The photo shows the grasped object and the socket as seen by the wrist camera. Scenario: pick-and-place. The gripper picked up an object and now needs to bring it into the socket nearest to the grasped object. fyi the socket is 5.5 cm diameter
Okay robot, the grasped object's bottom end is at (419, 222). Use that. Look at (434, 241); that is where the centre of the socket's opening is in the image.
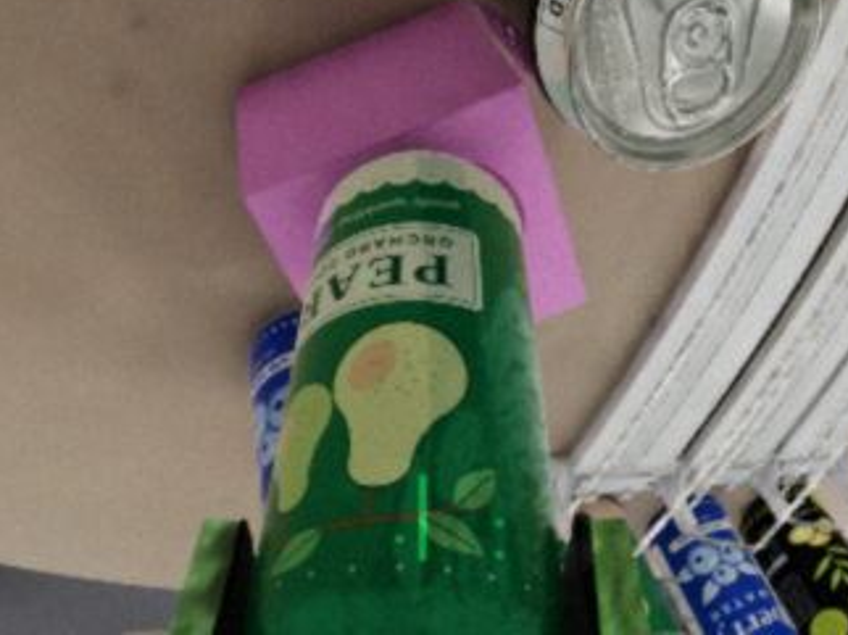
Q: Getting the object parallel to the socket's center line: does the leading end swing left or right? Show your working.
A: Leading end at (419, 222)
50 mm back along its center line: (416, 362)
If it were straight, that would be at (470, 352)
The difference has a component of 54.2 px left
At about 4.64 px/mm, that's 54.2 / 4.64 = 11.7 mm
Its rear end leans asin(11.7 / 50) = 14° that way, so its leading end points right
Final answer: left

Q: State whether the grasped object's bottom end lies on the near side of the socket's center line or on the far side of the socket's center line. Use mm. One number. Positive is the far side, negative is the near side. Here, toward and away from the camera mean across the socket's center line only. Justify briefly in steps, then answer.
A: Leading end at (419, 222), socket at (434, 241)
Gap along the axis ≈ 12.0 mm
Pushed straight in, it lands at (410, 197)
Its miss has a component of 49.8 px to the near side
Scale that way ≈ 2.78 px/mm
Offset = 49.8 / 2.78 = 17.9 mm
Final answer: -17.9

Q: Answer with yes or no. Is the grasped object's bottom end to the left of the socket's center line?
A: yes
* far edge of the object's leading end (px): (444, 285)
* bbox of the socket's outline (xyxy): [339, 160, 525, 313]
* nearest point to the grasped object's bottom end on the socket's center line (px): (444, 267)
